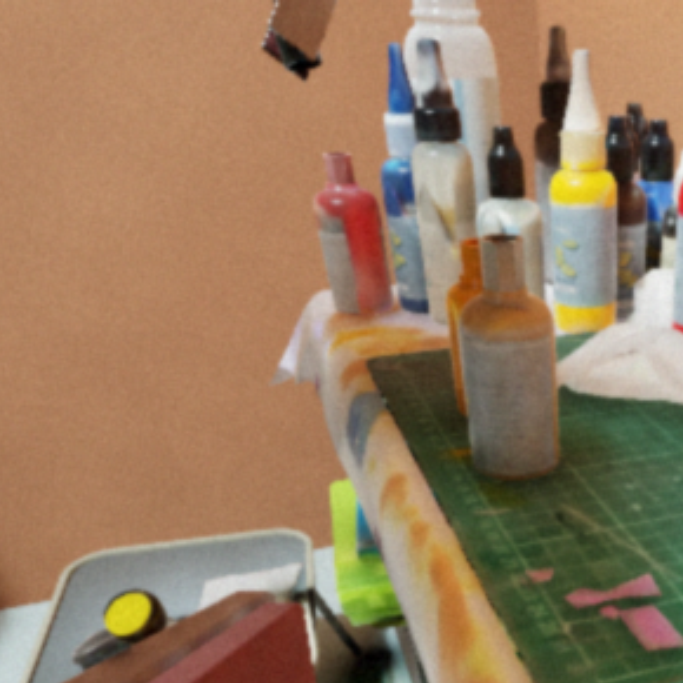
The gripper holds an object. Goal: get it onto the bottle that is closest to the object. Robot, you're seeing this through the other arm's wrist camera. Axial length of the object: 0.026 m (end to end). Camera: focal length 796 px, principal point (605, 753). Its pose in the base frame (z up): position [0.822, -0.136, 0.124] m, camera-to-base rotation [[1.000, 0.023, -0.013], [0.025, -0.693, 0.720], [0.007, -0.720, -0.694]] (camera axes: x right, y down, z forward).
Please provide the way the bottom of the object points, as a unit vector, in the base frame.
[0.21, -0.23, -0.95]
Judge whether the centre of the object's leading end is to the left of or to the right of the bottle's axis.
left
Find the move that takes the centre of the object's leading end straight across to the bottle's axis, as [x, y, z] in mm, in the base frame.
[8.7, -1.1, 0.0]
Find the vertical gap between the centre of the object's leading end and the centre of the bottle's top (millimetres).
36.1 mm
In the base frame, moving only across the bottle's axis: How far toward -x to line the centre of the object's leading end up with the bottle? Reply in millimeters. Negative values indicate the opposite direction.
-8.7
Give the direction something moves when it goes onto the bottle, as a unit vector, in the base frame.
[0.00, 0.00, -1.00]
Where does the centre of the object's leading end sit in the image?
(304, 65)
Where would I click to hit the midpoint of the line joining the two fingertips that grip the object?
(288, 52)
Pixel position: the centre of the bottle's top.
(336, 154)
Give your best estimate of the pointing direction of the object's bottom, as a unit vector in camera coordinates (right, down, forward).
[0.20, 0.85, 0.49]
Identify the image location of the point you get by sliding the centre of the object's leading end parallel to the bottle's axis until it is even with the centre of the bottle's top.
(321, 154)
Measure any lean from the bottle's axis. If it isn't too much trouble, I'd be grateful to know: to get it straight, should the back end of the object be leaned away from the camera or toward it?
Toward
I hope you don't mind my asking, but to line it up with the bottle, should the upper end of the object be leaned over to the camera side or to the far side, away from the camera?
Camera side
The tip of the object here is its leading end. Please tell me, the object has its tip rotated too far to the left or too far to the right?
Too far to the right.
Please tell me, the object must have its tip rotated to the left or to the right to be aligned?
To the left.
